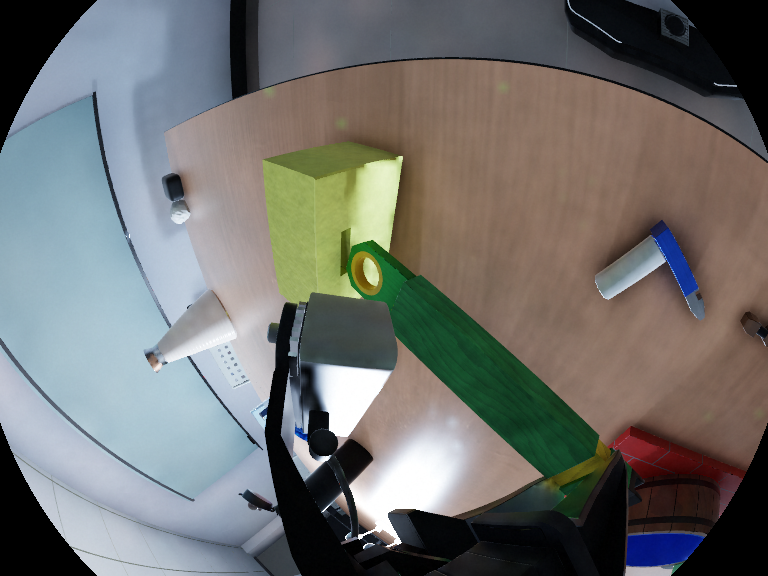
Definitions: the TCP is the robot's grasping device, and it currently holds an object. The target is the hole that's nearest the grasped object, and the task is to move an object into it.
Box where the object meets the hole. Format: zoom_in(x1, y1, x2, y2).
zoom_in(280, 180, 540, 440)
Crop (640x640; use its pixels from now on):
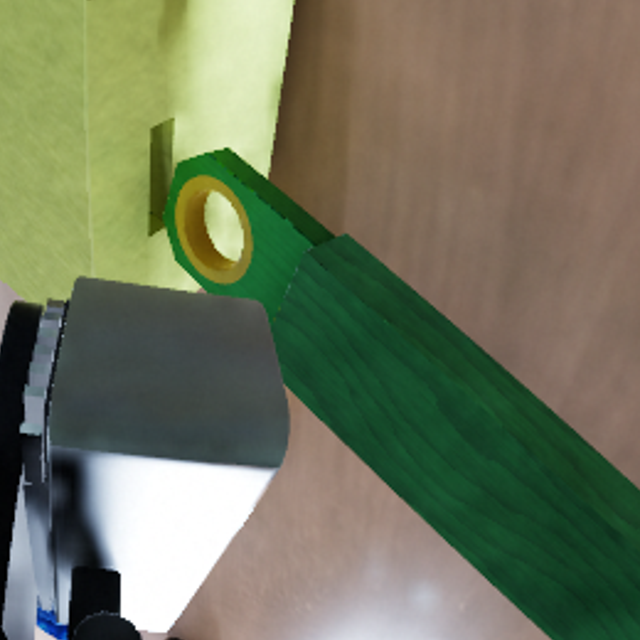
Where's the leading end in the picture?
(179, 187)
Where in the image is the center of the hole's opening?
(160, 179)
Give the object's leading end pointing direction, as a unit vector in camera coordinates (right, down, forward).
[-0.67, -0.62, 0.42]
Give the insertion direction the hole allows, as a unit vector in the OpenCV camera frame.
[-0.78, -0.48, 0.41]
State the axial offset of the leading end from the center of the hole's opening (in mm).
7.2
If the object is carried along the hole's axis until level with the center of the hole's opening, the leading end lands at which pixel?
(155, 173)
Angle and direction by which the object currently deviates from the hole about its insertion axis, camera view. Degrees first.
8° clockwise
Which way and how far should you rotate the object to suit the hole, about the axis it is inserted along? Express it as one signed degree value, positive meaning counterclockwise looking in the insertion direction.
+8°
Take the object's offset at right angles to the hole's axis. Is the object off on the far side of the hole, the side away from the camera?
No
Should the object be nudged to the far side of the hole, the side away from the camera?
Yes
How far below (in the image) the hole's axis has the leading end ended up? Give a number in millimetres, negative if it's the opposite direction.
-0.6
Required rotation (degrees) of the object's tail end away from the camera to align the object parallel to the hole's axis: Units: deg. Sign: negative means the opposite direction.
1
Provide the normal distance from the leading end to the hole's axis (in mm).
3.1
